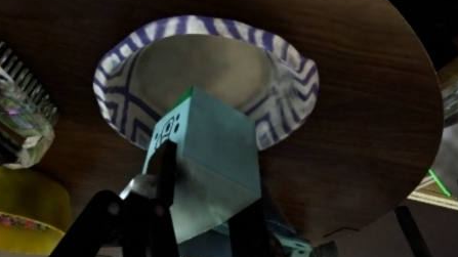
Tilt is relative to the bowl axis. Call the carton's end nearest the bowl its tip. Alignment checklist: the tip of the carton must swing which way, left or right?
left
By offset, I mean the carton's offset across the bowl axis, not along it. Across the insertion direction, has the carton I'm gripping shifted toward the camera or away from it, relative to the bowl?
It has shifted away from the camera.
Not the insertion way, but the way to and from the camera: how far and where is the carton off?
6.7 mm too far from the camera
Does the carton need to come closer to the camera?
Yes.
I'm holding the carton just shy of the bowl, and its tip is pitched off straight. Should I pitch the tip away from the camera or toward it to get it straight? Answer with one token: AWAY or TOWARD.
TOWARD
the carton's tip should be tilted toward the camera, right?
yes
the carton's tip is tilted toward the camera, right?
no
